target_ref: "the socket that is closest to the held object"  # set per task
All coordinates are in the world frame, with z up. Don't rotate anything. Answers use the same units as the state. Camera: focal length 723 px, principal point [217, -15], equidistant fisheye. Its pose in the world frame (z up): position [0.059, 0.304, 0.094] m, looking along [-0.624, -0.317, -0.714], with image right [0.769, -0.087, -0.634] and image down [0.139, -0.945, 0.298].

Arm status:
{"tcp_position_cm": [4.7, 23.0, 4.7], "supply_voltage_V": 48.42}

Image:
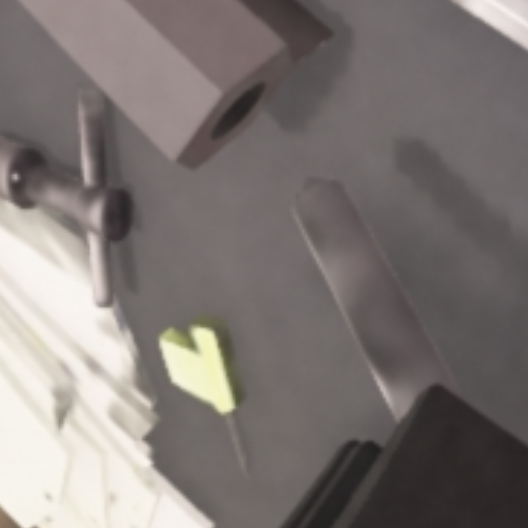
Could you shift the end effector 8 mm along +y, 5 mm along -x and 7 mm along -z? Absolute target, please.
[4.2, 23.8, 4.0]
